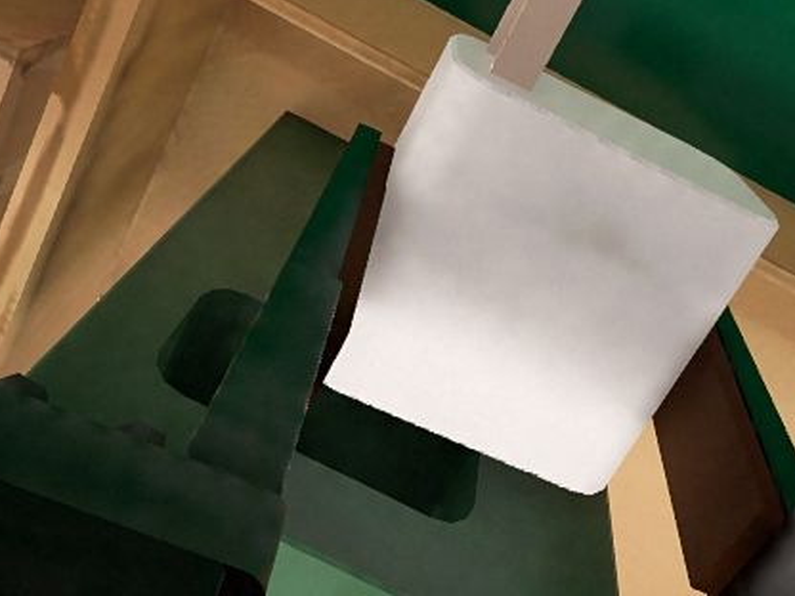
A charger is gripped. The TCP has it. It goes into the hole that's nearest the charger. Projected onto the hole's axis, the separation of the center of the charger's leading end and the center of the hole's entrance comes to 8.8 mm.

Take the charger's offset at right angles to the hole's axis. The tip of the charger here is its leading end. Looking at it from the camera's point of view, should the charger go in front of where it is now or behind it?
front
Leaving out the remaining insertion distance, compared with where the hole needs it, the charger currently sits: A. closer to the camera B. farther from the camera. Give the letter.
B
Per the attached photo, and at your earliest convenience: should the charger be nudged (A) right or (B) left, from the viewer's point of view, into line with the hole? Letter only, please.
B
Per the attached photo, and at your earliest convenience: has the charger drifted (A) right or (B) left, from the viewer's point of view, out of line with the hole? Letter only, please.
A
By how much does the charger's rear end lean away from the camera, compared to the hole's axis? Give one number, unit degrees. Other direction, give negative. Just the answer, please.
3
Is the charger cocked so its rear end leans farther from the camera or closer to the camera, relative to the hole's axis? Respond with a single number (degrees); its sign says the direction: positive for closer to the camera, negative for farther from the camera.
-3
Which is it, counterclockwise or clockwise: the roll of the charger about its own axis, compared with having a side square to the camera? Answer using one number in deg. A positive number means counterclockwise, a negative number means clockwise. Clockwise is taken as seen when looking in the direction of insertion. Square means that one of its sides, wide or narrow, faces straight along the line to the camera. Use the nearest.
17
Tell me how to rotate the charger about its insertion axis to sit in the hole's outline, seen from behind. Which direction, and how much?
Clockwise, 5 degrees
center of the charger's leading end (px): (454, 389)
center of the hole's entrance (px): (331, 396)
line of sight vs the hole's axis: 54°
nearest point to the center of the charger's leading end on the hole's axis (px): (355, 354)
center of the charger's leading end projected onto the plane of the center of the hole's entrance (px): (429, 429)
